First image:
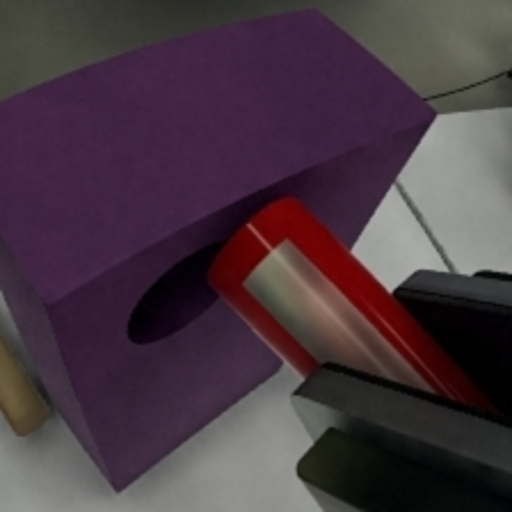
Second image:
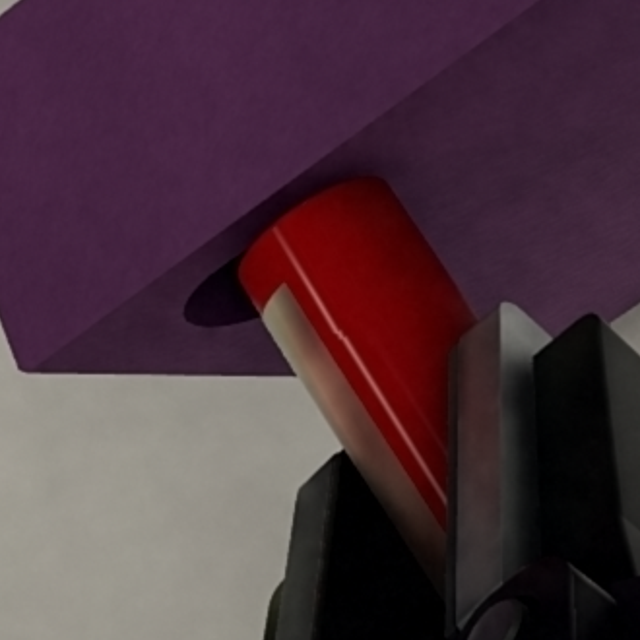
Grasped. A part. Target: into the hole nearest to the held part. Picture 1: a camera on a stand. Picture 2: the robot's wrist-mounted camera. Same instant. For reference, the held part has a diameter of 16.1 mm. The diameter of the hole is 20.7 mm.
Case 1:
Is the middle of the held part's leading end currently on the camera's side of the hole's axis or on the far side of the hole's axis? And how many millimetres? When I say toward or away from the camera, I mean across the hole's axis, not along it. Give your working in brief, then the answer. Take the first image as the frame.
The first image: leading end at (251, 240), hole at (188, 294)
The second image: leading end at (312, 229), hole at (283, 271)
Let g be the gap along the axis, d the offset away from the first image's camera, and s the offset to the right in the first image
s ≈ 11.3 mm
In the first image it looks -0.3 mm out along the axis: 0.93 g + 0.37 d - 0.03 s = -0.3
In the second image it looks 4.0 mm across the axis (right is positive): 0.81 d + 0.59 s = 4.0
Solving: g = 1.4 mm, d = -3.3 mm
Final answer: Camera's side, 3.3 mm

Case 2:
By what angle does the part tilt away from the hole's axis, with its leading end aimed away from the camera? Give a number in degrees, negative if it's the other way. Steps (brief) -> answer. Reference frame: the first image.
Leading end at (251, 240)
20 mm back along its center line: (356, 346)
If it were straight, that would be at (349, 352)
The difference has a component of 2.2 px away from the camera
At about 1.06 px/mm, that's 2.2 / 1.06 = 2.1 mm
Its back end leans asin(2.1 / 20) = 6° that way, so its leading end points towards the camera
Final answer: -6

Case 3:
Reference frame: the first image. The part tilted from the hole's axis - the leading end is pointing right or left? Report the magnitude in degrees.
Left, 4°
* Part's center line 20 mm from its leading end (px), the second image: (429, 408)
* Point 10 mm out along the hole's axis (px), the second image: (325, 361)
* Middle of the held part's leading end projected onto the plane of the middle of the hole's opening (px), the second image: (306, 216)
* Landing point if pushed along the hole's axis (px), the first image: (245, 233)
